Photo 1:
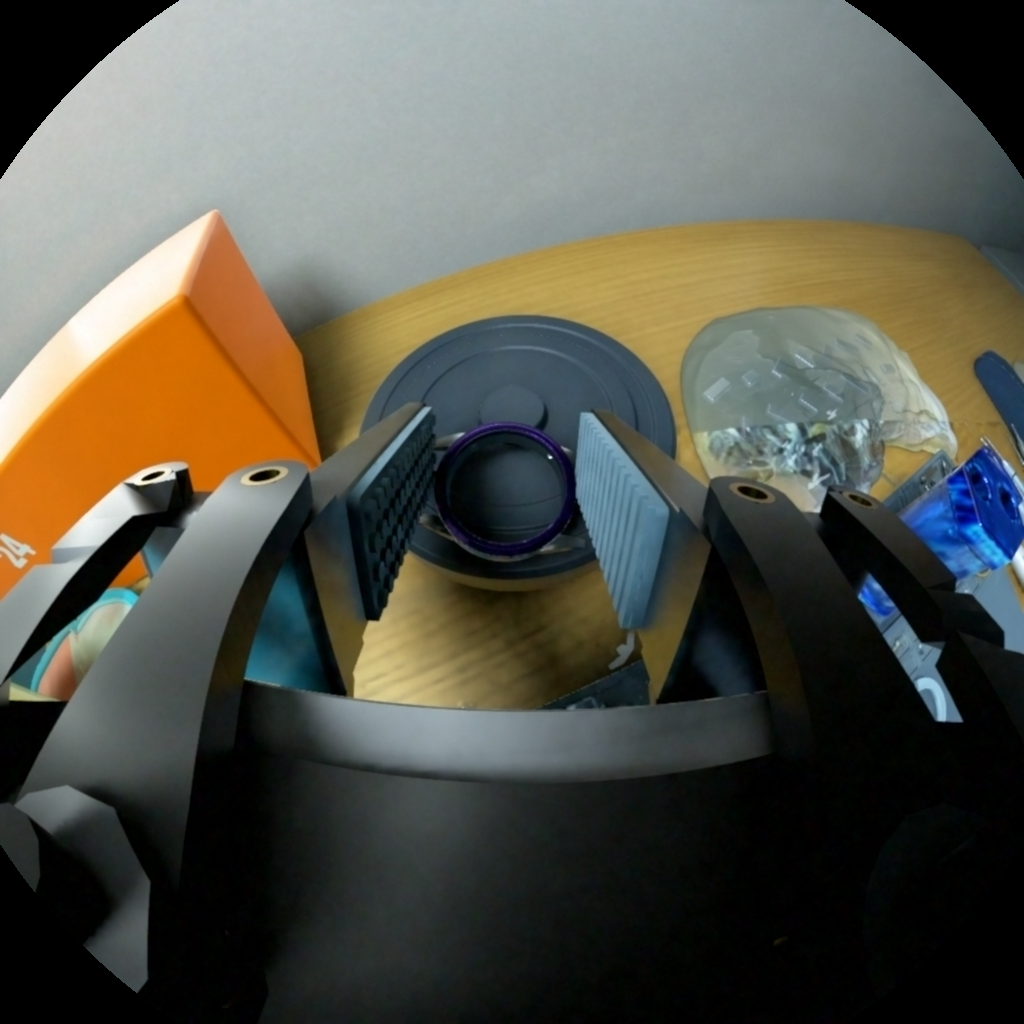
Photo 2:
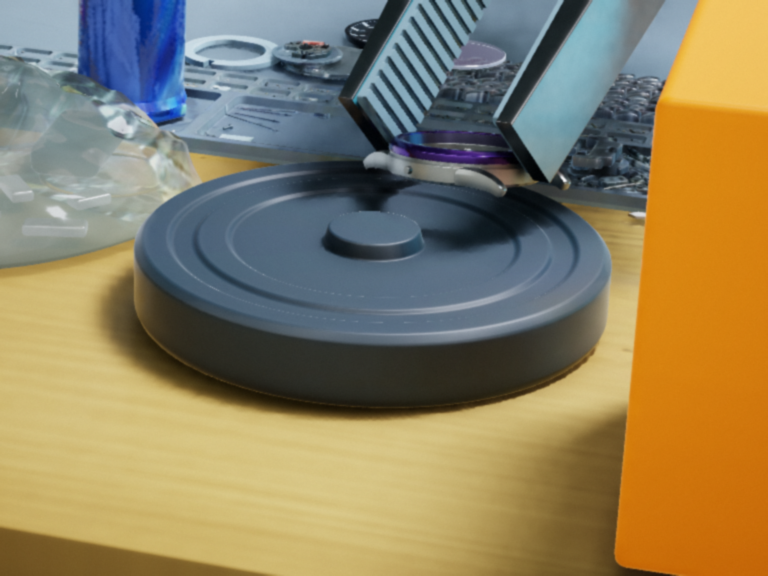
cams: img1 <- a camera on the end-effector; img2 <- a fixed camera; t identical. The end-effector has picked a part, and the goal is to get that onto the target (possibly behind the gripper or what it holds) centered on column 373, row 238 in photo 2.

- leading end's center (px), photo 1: (505, 495)
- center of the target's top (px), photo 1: (512, 414)
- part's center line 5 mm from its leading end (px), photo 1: (505, 489)
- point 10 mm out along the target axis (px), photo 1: (509, 395)
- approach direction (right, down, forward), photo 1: [0.08, 0.42, 0.90]
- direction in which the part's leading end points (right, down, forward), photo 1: [-0.03, 0.27, 0.96]
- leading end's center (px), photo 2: (465, 179)
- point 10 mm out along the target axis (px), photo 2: (375, 199)
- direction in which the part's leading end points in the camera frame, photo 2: [-0.05, 0.98, 0.20]
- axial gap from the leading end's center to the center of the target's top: 6.3 mm
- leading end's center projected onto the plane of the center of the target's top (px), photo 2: (463, 203)
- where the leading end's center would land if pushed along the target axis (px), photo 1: (507, 504)

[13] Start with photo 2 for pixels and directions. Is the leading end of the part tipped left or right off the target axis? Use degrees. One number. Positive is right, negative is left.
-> 0

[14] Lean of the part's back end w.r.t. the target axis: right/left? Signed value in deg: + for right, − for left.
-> 0

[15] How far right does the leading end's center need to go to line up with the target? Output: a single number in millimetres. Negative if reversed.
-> -21.5

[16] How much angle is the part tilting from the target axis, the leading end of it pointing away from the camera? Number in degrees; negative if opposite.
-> -11

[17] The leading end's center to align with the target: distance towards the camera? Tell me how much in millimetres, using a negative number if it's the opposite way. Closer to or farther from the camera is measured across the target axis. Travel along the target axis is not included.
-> 26.7

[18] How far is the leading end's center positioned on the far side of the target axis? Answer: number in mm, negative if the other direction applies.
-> 26.7

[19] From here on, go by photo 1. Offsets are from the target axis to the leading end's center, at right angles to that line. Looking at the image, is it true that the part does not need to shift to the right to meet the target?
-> No

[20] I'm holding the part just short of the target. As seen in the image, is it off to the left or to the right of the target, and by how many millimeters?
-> To the left, 6.2 mm
